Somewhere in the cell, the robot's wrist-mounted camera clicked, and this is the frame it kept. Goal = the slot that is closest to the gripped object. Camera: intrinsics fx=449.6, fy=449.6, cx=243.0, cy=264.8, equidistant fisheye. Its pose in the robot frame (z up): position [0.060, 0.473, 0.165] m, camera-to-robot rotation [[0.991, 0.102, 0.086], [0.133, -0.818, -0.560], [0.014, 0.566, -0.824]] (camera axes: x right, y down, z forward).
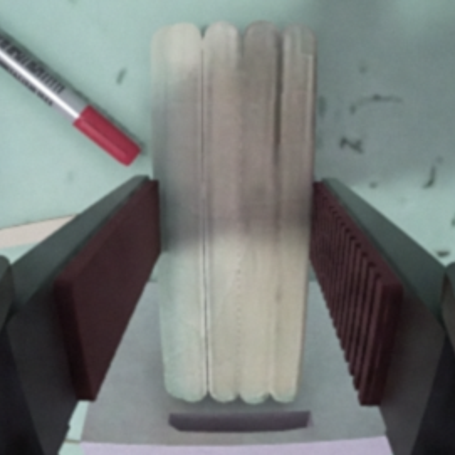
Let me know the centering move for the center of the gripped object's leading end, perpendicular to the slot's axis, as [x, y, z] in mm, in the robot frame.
[2.7, 0.3, 7.2]

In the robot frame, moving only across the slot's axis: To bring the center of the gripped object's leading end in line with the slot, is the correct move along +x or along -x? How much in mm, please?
+x, 3 mm
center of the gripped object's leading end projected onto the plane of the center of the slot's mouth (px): [232, 405]

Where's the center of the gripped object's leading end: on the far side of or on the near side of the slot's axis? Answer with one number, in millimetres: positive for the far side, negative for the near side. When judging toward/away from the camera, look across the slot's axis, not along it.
7

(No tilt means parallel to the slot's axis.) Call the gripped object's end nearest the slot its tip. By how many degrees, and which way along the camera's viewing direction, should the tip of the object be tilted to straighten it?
16° away from the camera

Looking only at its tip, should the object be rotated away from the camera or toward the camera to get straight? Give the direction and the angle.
Away from the camera, 16°

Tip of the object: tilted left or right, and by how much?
Right by 2°

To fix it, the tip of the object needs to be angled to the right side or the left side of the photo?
It needs to be angled to the left side.

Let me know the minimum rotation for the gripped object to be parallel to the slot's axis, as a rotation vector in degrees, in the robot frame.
[16, 2, -1]
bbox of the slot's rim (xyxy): [168, 410, 313, 432]
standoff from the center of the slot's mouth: 3 mm
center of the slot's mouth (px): [241, 422]
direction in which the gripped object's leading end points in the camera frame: [-0.01, 0.95, 0.32]

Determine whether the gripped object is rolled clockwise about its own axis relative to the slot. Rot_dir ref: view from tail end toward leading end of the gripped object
yes

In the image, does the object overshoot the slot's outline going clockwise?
Yes.
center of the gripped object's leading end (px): [233, 399]

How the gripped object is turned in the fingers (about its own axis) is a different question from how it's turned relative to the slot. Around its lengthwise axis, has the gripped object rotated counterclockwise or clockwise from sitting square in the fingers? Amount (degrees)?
0°
